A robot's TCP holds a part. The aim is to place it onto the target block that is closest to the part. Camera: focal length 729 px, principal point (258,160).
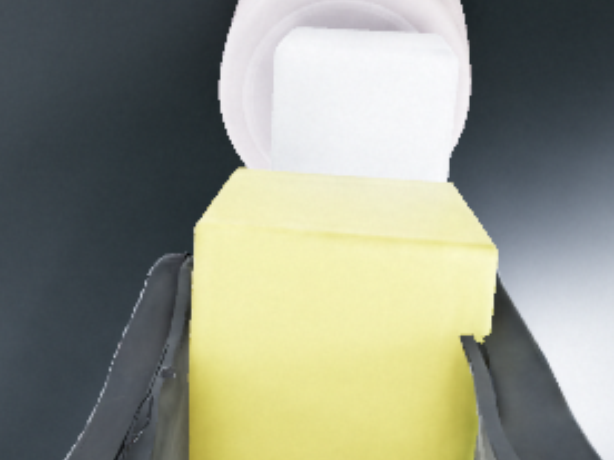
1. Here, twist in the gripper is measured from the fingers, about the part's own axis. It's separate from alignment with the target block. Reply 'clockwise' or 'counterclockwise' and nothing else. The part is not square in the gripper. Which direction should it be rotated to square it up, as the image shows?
counterclockwise
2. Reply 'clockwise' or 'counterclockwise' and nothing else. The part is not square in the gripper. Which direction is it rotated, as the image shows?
clockwise
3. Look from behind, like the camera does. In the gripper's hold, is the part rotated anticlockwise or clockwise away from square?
It's rotated clockwise by 6.6 degrees.
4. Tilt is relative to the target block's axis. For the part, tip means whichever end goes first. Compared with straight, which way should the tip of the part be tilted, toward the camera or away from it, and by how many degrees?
Toward the camera, 6.4°
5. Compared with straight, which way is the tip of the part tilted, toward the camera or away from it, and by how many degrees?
Away from the camera, 6.4°
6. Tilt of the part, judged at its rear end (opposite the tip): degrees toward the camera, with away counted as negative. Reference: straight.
6.4°
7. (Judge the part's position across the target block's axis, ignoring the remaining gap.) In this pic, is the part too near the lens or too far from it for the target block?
Too far
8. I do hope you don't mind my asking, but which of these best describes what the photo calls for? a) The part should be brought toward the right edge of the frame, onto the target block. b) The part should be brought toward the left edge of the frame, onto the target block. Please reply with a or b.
a
